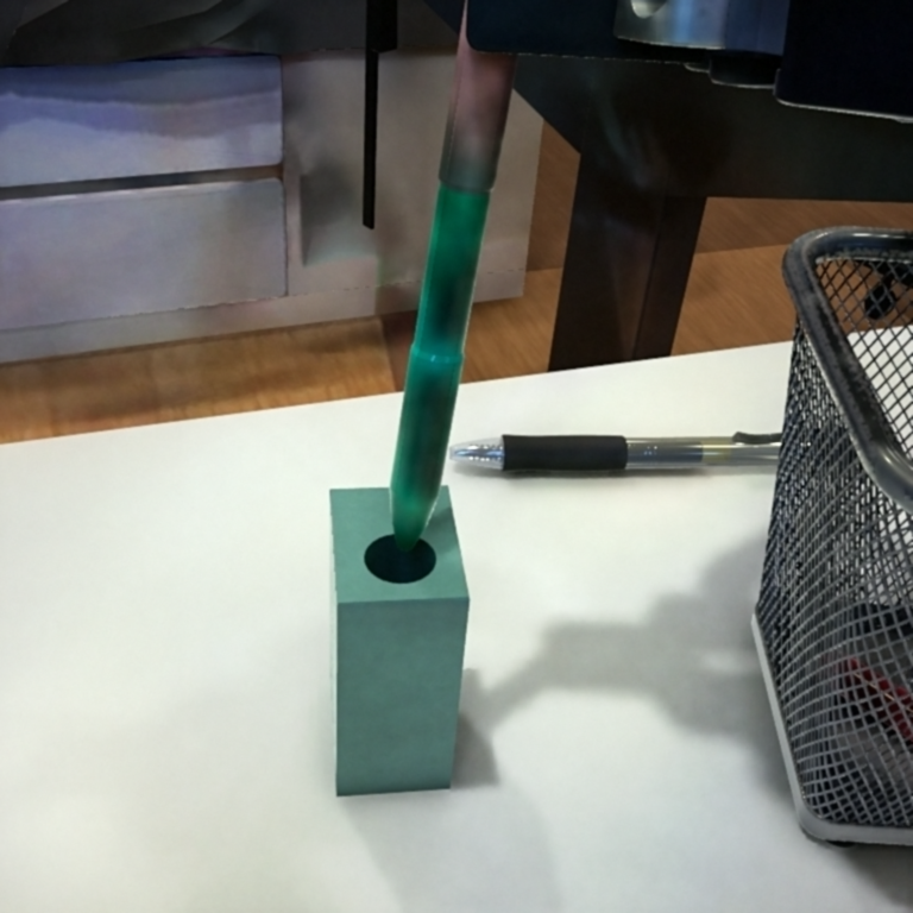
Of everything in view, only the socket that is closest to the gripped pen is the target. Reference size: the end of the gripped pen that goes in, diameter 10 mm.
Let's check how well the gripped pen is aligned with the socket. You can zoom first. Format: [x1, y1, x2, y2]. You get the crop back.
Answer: [240, 370, 520, 650]
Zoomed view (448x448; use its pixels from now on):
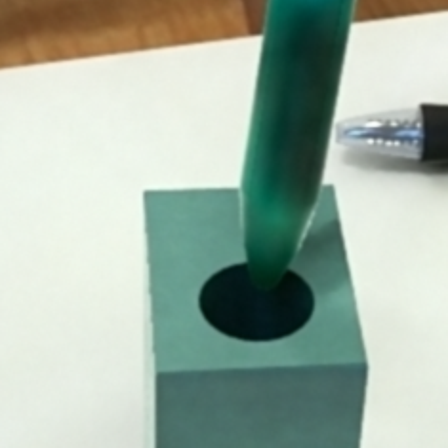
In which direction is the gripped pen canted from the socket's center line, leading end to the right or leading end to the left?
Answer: Left
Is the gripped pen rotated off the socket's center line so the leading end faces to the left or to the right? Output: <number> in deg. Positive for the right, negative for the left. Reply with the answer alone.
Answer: -5.6
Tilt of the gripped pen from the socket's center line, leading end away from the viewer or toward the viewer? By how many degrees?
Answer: Toward, 12.7°
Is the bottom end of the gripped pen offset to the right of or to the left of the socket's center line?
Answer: Right
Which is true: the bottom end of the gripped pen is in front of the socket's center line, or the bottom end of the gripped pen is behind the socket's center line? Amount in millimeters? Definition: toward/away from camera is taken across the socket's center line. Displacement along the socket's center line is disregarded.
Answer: Behind, 1.7 mm
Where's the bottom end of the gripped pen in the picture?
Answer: [263, 284]
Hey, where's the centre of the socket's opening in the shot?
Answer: [256, 300]
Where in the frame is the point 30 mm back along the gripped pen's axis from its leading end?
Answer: [300, 66]
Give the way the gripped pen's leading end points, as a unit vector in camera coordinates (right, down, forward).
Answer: [-0.16, 0.89, 0.42]
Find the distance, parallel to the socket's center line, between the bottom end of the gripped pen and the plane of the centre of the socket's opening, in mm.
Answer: 1.2 mm
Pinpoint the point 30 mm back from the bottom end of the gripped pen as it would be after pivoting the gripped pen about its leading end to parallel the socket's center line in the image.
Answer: [274, 92]
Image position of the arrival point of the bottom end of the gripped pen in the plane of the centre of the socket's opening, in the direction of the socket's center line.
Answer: [263, 291]
